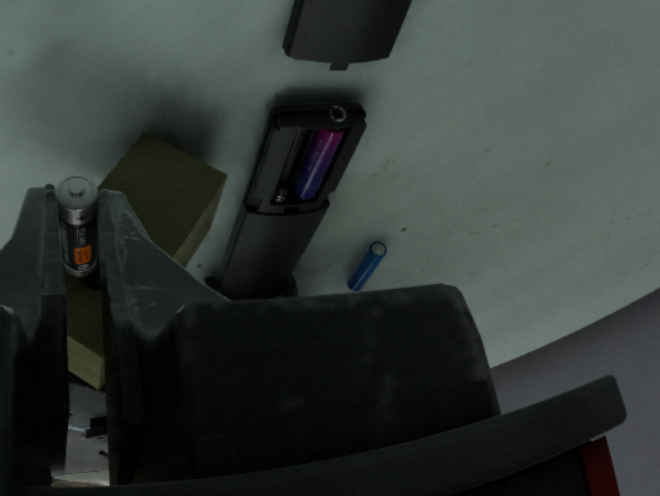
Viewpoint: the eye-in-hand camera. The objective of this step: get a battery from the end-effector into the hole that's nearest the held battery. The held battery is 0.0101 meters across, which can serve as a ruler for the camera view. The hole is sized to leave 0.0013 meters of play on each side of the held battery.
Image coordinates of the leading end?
(80, 262)
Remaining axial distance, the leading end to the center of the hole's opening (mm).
6.9 mm
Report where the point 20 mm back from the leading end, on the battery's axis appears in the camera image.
(78, 232)
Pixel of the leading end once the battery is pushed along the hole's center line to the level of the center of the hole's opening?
(80, 272)
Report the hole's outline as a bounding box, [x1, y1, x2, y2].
[75, 253, 116, 289]
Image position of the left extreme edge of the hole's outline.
(75, 271)
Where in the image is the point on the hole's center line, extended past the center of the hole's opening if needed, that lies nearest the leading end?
(96, 261)
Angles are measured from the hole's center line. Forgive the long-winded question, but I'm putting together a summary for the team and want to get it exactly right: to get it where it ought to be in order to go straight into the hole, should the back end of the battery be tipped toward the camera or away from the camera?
Away
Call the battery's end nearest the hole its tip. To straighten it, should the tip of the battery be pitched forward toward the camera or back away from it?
The tip should be pitched forward toward the camera.
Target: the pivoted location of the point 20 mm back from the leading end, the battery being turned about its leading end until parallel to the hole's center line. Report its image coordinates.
(79, 227)
